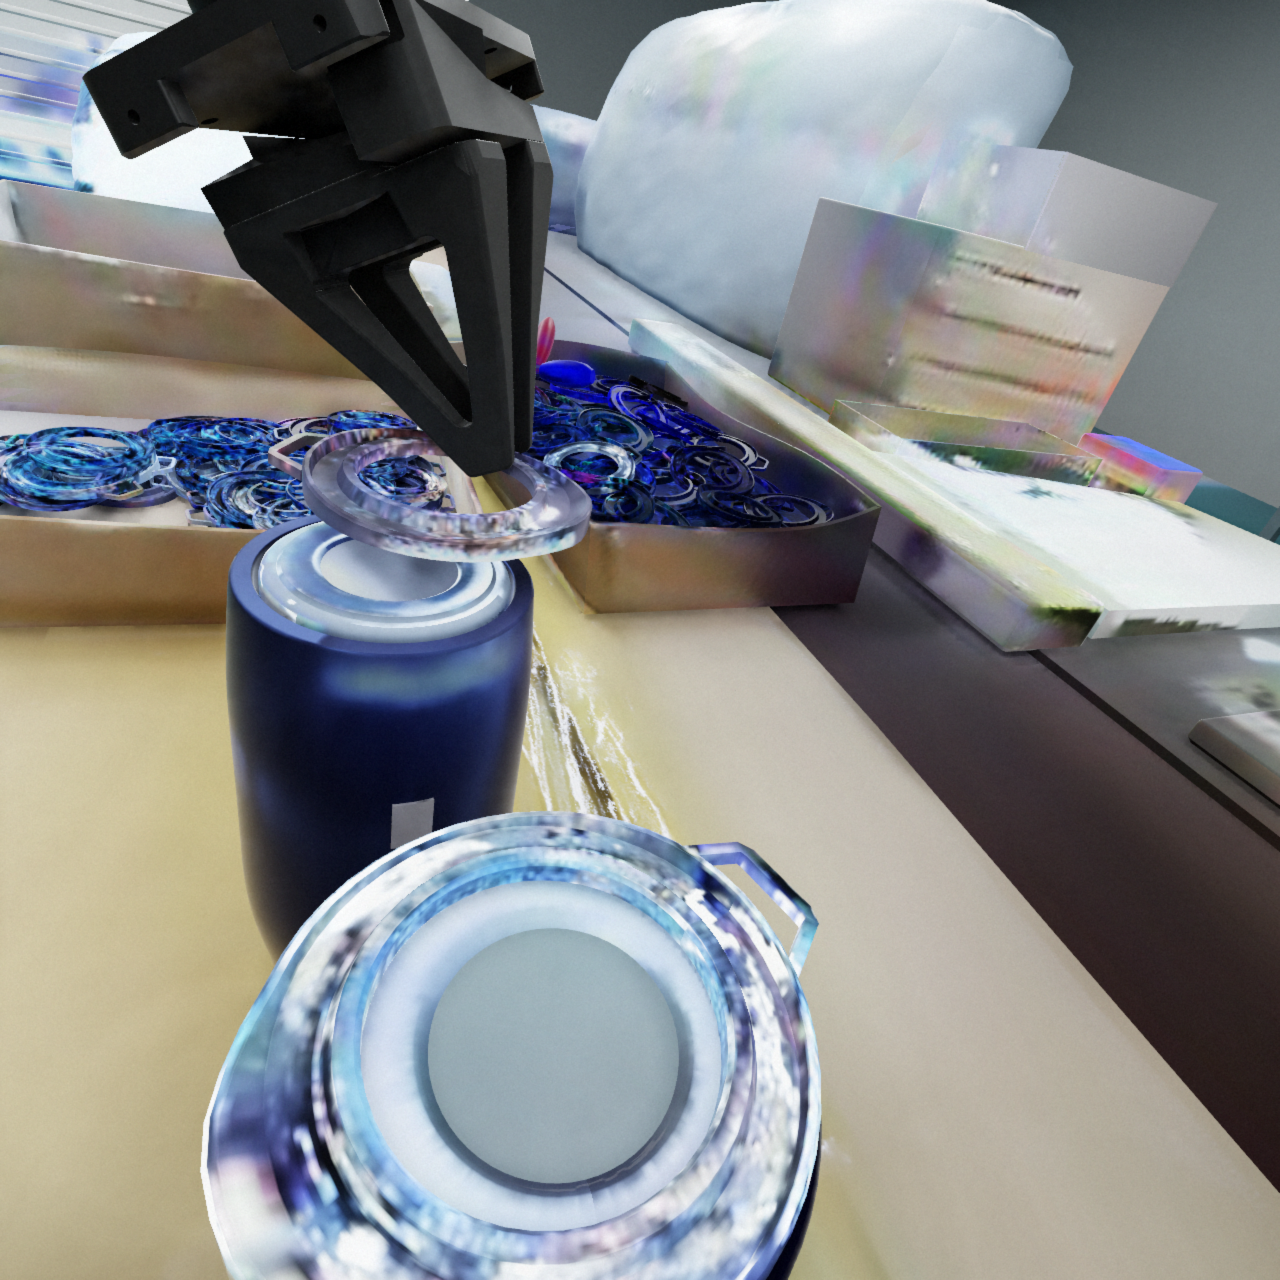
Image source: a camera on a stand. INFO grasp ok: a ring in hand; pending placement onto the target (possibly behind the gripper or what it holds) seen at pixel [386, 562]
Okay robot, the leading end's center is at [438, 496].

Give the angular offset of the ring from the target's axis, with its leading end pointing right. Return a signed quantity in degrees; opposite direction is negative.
0
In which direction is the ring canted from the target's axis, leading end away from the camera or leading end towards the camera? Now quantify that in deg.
0°
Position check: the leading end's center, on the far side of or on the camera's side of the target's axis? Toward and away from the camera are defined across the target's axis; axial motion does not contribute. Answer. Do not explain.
Far side
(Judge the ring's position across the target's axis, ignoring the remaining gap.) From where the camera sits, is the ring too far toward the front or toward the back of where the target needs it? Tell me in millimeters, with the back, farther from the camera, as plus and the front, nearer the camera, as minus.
+21 mm
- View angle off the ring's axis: 66°
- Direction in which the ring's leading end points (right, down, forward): [-0.21, 0.82, 0.53]
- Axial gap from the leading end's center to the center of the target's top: 10 mm
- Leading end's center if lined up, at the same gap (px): [387, 527]
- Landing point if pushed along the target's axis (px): [436, 529]
